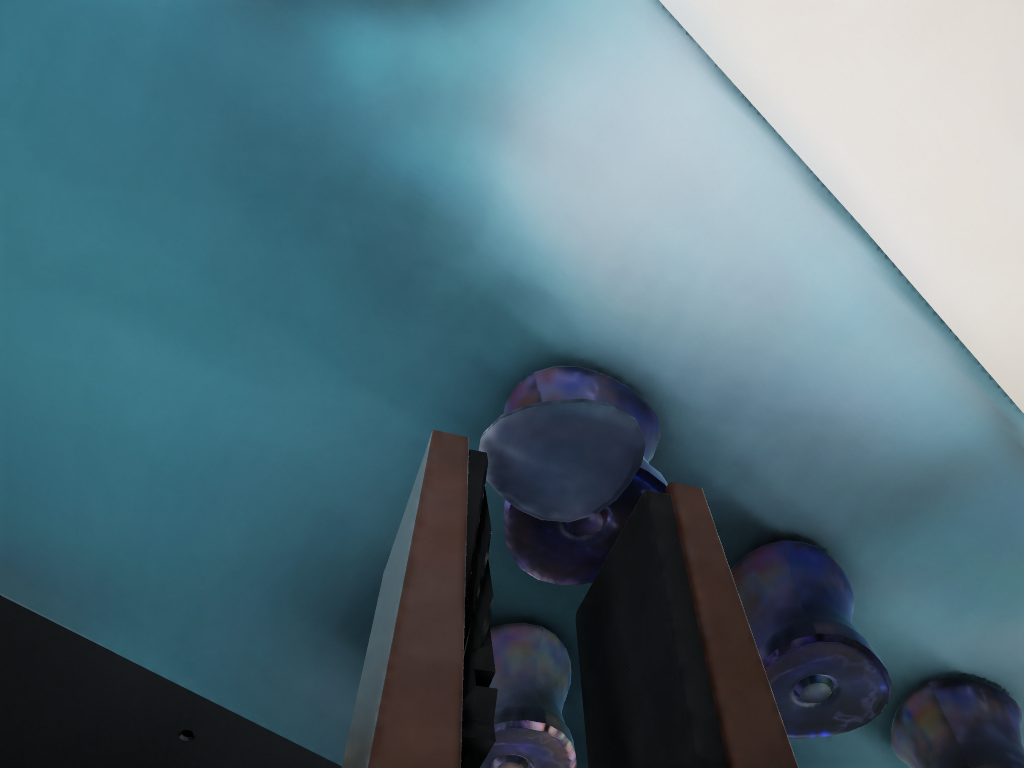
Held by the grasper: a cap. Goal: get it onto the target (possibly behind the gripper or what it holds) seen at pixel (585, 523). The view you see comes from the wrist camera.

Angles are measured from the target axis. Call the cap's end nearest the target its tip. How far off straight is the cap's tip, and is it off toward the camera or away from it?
7°, toward the camera
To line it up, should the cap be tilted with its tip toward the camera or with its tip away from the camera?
Tilt it 7° with its tip away from the camera.
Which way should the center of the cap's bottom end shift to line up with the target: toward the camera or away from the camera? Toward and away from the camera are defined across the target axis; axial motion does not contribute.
away
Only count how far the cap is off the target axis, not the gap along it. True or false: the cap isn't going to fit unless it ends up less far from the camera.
False
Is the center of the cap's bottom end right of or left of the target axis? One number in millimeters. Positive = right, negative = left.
-2.0
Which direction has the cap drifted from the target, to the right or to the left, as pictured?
It has drifted to the left.
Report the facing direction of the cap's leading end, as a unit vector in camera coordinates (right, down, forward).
[-0.03, -0.63, 0.78]
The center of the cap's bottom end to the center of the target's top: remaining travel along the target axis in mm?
2.0 mm
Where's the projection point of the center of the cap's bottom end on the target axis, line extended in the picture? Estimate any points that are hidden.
(586, 533)
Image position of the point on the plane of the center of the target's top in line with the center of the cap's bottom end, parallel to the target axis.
(560, 447)
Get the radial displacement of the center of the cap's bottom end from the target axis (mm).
12.8 mm
